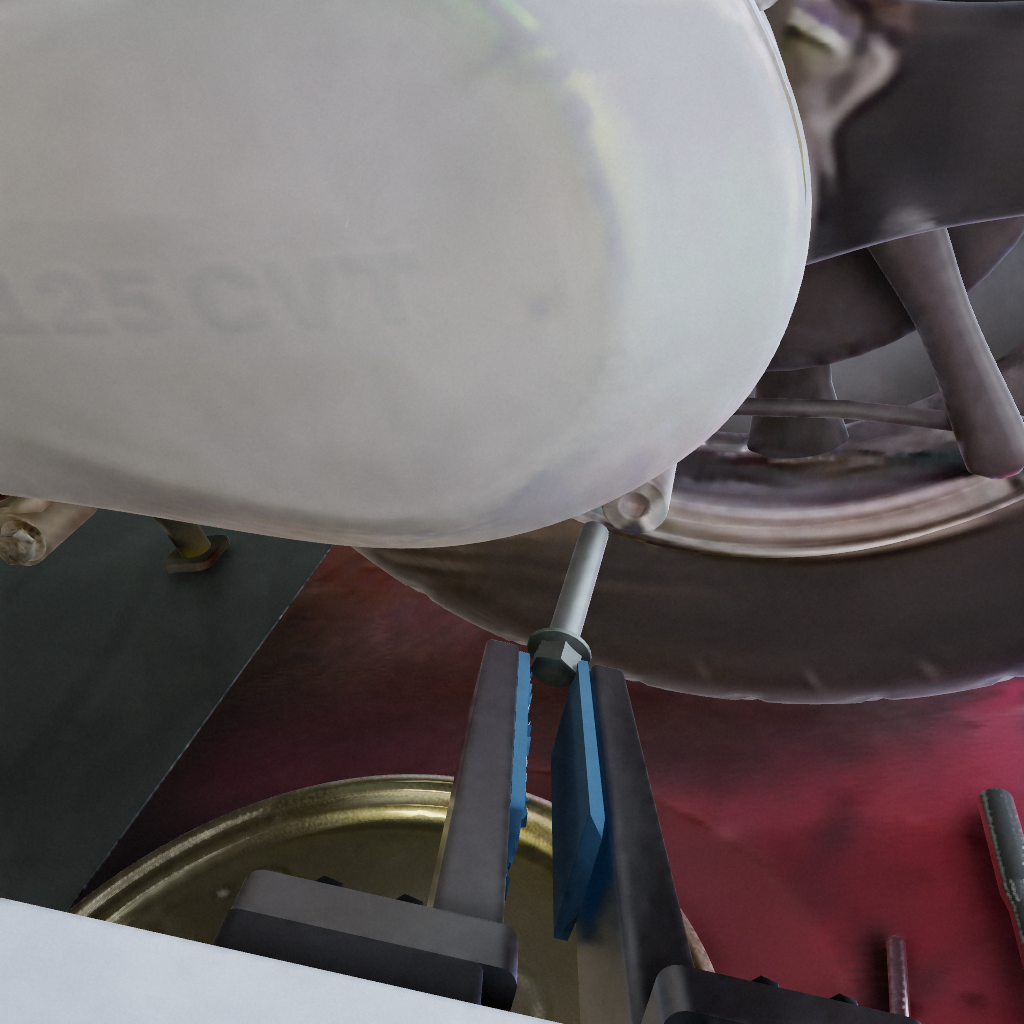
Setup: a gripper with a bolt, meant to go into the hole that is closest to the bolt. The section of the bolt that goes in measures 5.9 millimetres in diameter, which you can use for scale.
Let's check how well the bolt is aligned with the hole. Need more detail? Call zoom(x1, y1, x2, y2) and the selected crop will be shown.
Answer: zoom(500, 430, 700, 630)
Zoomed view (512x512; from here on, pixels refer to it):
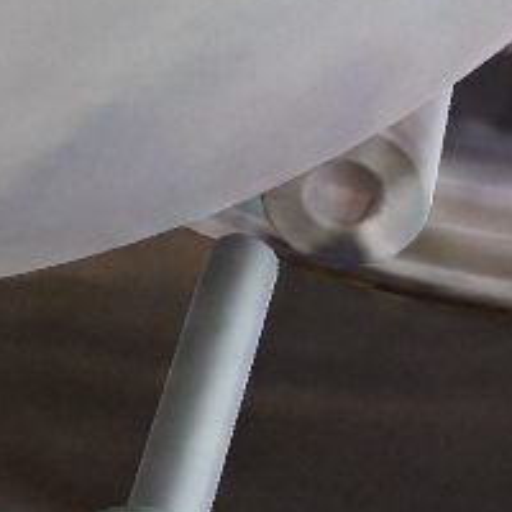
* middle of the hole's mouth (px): (344, 195)
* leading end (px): (243, 256)
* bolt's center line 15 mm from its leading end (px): (206, 382)
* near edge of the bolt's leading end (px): (249, 230)
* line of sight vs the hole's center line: 30°
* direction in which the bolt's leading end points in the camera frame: [0.26, -0.64, 0.72]
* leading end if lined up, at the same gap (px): (322, 296)
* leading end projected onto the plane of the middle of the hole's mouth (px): (270, 158)
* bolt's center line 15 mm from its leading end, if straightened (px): (217, 355)
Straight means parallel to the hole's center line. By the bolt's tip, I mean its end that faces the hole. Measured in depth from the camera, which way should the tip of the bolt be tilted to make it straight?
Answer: Away from the camera
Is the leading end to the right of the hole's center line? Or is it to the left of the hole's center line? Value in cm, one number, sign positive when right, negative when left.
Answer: -0.71
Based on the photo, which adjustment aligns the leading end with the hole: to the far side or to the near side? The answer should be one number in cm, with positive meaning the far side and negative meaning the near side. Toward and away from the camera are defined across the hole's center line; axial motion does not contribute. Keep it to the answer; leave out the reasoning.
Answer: 0.20
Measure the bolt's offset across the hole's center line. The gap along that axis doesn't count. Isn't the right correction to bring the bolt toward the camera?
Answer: No
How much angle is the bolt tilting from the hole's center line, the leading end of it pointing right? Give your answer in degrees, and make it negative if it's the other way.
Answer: 2
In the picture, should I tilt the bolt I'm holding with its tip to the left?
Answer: Yes
